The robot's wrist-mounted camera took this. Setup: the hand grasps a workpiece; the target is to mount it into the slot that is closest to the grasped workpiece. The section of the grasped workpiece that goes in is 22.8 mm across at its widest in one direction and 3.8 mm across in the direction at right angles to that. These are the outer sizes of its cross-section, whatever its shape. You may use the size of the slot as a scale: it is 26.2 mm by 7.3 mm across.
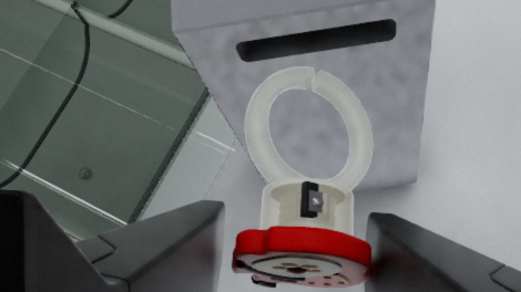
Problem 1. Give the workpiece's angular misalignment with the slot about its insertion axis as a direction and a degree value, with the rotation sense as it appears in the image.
clockwise 35 deg
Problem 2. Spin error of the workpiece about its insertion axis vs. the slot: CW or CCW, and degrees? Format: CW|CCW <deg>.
CW 35
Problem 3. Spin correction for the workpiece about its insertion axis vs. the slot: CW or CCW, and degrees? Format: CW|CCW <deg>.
CCW 35
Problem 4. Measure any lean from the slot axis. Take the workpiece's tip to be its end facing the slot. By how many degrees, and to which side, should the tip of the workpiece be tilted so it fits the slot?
9° to the left
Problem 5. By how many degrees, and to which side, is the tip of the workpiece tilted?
9° to the right
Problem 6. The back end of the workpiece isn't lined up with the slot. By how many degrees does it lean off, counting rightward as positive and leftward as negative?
-9°
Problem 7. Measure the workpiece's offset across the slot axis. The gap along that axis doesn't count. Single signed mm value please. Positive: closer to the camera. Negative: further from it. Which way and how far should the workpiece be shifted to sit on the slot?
5.7
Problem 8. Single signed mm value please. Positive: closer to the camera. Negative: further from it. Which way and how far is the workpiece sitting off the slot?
-5.7
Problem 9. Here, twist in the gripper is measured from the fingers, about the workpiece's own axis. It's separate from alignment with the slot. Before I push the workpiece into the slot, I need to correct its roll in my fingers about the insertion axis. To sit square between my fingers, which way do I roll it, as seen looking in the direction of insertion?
Counterclockwise
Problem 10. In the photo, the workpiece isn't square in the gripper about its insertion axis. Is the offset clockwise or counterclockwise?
Clockwise
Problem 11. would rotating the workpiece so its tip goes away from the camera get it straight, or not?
no
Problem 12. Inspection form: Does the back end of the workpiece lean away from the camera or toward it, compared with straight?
The back end leans 2° toward the camera.
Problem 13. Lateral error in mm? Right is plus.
-1.1 mm
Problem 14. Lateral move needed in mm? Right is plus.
1.1 mm
